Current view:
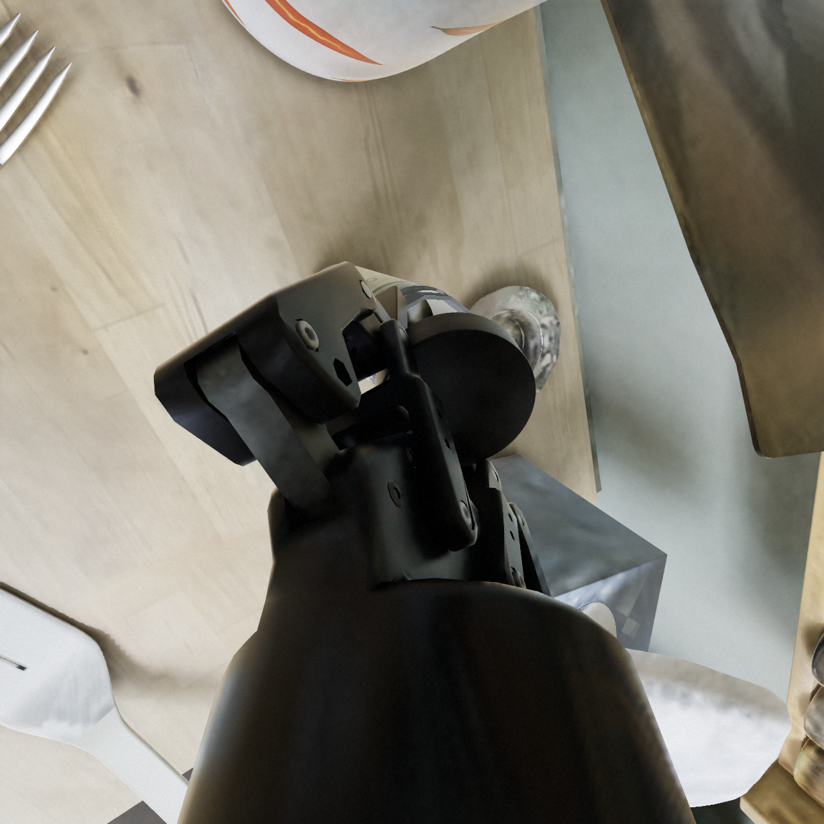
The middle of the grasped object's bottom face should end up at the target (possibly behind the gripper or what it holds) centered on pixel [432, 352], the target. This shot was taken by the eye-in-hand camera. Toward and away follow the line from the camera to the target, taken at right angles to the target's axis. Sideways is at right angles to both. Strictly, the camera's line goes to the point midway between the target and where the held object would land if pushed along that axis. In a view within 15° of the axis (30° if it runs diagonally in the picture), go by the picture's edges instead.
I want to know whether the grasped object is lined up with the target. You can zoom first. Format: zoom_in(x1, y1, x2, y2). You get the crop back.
zoom_in(220, 190, 500, 470)
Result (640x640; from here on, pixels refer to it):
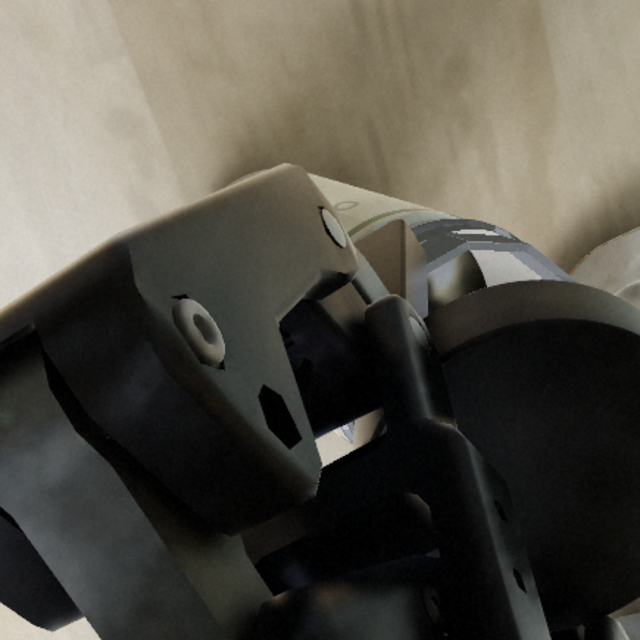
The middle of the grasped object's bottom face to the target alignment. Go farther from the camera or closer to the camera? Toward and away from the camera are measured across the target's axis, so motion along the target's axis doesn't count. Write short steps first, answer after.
Leading end at [524, 442], target at [485, 371]
Gap along the axis ≈ 28.4 mm
Pushed straight on, it lands at [439, 393]
Its miss has a component of 30.2 px closer to the camera
Scale that way ≈ 5.11 px/mm
Offset = 30.2 / 5.11 = 5.9 mm
Answer: farther
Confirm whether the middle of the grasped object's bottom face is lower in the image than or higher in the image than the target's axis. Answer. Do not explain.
lower
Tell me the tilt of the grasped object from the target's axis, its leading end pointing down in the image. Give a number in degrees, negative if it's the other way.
-19
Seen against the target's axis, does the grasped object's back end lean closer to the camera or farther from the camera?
closer
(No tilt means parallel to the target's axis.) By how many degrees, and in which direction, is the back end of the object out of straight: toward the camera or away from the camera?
11°, toward the camera
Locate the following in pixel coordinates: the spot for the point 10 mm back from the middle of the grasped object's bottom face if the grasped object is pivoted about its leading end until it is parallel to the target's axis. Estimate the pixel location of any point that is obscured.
[560, 463]
